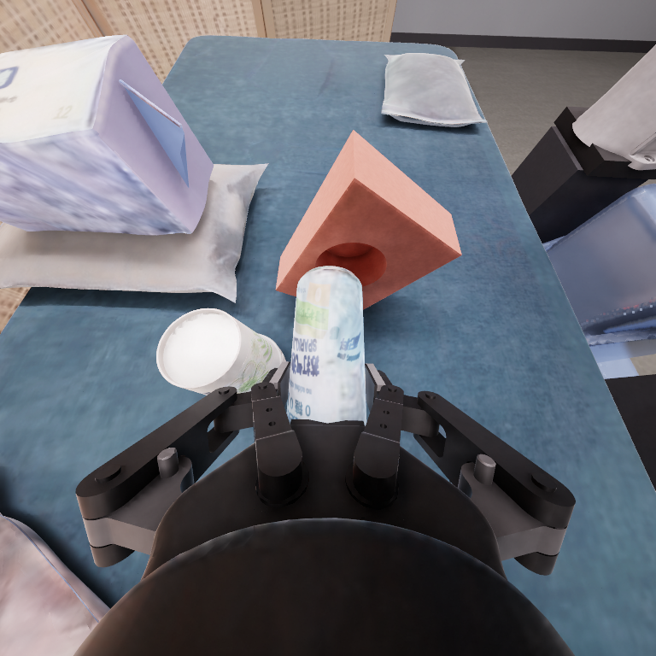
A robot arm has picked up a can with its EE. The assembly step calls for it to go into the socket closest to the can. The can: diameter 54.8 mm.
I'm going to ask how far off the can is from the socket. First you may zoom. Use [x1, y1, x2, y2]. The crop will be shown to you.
[180, 190, 460, 470]
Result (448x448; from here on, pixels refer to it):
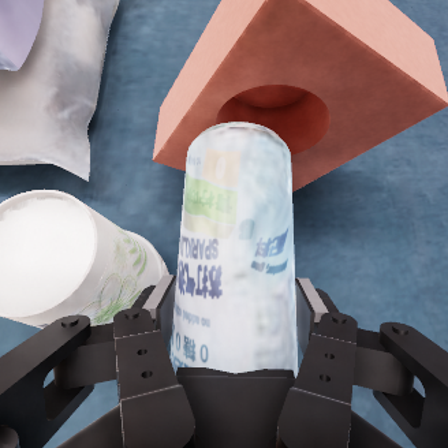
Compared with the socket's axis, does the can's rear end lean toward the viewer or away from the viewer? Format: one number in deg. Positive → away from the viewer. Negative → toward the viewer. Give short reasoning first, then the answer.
If it were straight, the can would be seen about 56° from end-on
It's seen about 58° from end-on
Its rear end leans 58 - 56 = 2° away from the viewer, so its leading end points toward the viewer
=> 2
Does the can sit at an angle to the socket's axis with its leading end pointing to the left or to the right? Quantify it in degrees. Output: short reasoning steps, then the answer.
Leading end at [239, 148]
50 mm back along its center line: [236, 237]
If it were straight, that would be at [236, 236]
The difference has a component of 0.3 px to the right
At about 2.05 px/mm, that's 0.3 / 2.05 = 0.1 mm
Its rear end leans asin(0.1 / 50) = 0° that way
=> 0°
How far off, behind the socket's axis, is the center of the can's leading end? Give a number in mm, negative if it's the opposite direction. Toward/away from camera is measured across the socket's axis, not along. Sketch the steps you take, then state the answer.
Leading end at [239, 148], socket at [271, 127]
Gap along the axis ≈ 6.1 mm
Pushed straight in, it lands at [239, 139]
Its miss has a component of 11.5 px away from the viewer
Scale that way ≈ 1.16 px/mm
Offset = 11.5 / 1.16 = 9.9 mm
=> 9.9
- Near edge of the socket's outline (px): [275, 84]
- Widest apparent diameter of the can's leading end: 91 px
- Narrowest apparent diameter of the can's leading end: 49 px
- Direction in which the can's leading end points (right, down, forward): [0.03, -0.95, 0.32]
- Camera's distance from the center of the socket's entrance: 17.3 cm
